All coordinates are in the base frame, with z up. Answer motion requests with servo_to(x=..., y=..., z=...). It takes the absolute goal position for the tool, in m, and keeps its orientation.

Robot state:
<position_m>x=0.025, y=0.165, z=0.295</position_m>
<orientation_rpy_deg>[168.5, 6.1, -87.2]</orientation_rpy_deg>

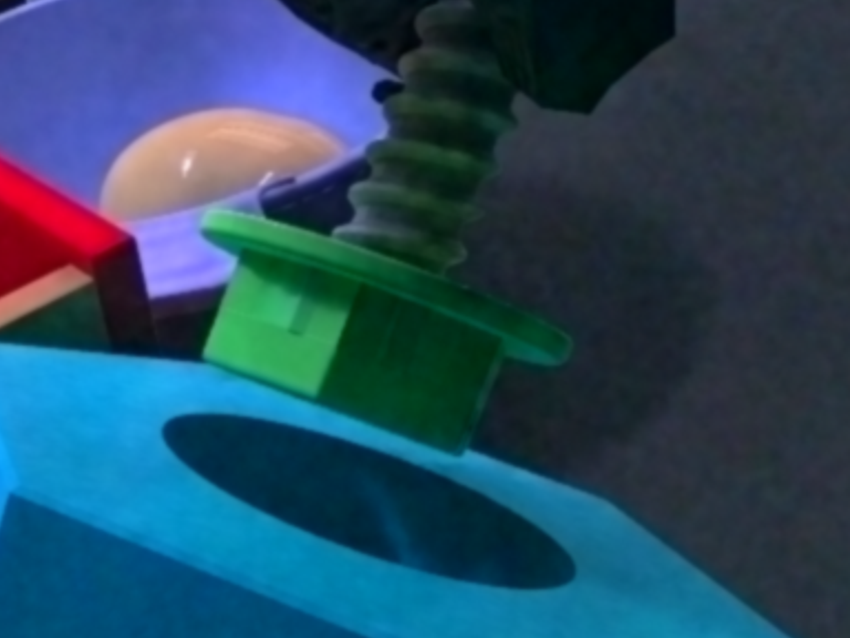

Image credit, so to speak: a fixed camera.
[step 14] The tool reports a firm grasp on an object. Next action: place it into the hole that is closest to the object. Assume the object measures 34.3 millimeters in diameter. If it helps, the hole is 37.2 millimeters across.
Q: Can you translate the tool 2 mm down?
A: servo_to(x=0.025, y=0.165, z=0.293)
